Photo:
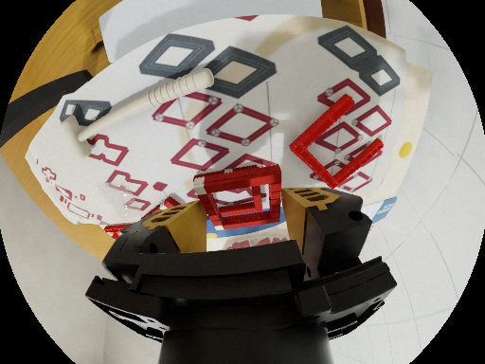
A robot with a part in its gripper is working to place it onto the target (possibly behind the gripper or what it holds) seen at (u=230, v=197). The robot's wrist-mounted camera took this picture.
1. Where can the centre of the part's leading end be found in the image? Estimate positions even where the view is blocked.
(242, 199)

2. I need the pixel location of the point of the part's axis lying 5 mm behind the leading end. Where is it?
(242, 204)

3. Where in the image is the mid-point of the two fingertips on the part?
(242, 202)

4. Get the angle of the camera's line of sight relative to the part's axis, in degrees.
50.8 degrees

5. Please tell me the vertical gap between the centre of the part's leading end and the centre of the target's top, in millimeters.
22 mm

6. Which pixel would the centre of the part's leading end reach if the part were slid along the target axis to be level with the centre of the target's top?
(241, 180)

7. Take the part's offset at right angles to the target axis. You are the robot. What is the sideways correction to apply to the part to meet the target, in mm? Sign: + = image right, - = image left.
-10 mm

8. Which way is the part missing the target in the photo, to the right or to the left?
It's missing it to the right.

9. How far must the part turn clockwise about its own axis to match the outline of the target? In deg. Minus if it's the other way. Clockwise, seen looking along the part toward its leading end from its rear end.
-0.9

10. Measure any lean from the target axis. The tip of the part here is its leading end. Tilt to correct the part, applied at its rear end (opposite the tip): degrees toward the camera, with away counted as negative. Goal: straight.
3.3°

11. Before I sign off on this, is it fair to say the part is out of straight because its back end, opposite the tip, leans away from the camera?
Yes

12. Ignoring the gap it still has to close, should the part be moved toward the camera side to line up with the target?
No

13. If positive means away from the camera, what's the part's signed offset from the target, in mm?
-21 mm

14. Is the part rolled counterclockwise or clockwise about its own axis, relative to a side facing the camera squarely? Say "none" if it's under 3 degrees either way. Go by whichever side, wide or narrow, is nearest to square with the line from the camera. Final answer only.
counterclockwise
